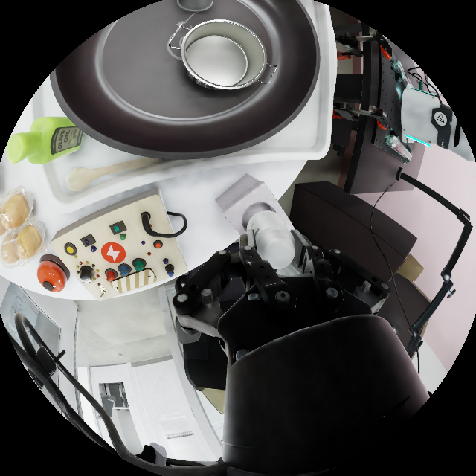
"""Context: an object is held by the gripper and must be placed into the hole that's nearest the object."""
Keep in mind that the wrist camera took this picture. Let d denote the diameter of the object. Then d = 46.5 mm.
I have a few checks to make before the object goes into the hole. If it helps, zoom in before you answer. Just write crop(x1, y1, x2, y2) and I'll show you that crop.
crop(210, 180, 310, 280)
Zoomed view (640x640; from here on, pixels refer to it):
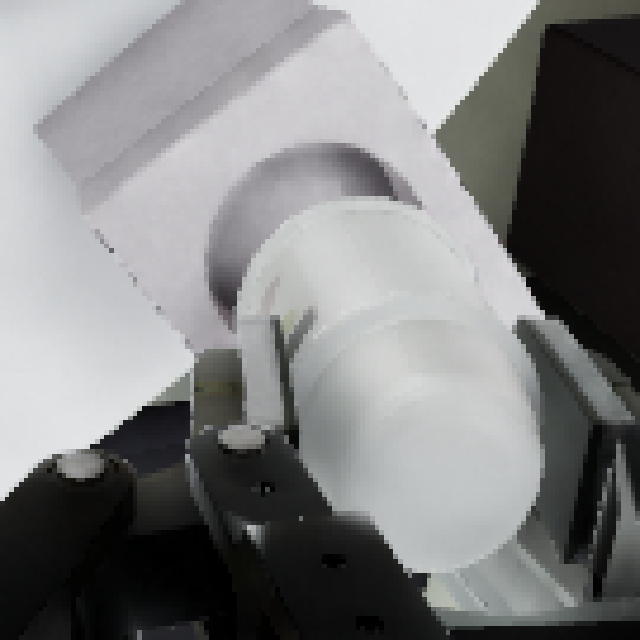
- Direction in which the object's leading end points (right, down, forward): [0.00, -0.34, 0.94]
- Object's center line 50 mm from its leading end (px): [413, 423]
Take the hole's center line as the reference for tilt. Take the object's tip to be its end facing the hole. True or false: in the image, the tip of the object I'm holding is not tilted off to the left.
True
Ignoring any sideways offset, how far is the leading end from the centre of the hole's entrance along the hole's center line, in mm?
Unclear from this far: probably 18 to 42 mm. A closer look would help.
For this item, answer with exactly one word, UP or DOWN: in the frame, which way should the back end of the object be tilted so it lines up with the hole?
DOWN
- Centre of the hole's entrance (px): [320, 257]
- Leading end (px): [360, 319]
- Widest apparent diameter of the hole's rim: 232 px
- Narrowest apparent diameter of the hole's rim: 217 px
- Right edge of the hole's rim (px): [430, 255]
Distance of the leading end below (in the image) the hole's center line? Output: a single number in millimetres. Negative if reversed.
4.6
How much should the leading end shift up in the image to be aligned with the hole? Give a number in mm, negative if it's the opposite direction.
4.6
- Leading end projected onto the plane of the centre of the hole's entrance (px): [327, 278]
